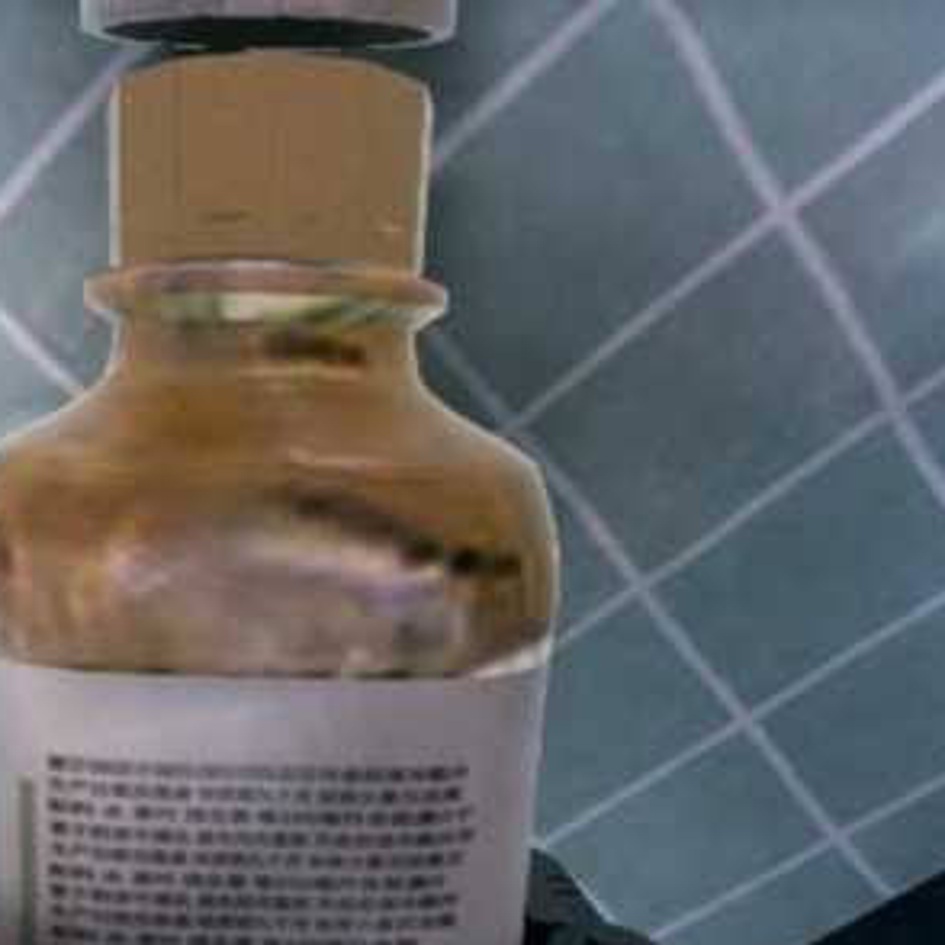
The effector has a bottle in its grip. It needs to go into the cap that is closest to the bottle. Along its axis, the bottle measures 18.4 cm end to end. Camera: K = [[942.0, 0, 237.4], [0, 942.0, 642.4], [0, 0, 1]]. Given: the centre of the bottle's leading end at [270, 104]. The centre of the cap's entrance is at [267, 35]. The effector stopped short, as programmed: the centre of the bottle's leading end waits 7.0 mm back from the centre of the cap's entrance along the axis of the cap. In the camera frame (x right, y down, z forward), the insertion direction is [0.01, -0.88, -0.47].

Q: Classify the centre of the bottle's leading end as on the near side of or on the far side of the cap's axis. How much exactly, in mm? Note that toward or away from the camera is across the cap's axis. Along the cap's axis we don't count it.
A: Can't tell exactly from this view: somewhere between 11.0 mm to the near side and 5.0 mm to the far side. A closer look or another angle would help.
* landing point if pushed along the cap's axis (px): [272, 29]
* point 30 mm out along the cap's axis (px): [260, 313]
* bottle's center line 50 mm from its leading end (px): [257, 553]
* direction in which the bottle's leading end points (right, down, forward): [0.02, -0.96, -0.27]
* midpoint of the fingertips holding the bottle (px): [248, 867]
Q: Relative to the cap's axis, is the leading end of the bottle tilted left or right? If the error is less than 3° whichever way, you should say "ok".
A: ok
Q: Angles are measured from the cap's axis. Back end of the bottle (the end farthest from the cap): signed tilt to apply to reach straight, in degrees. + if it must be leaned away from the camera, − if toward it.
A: 13°
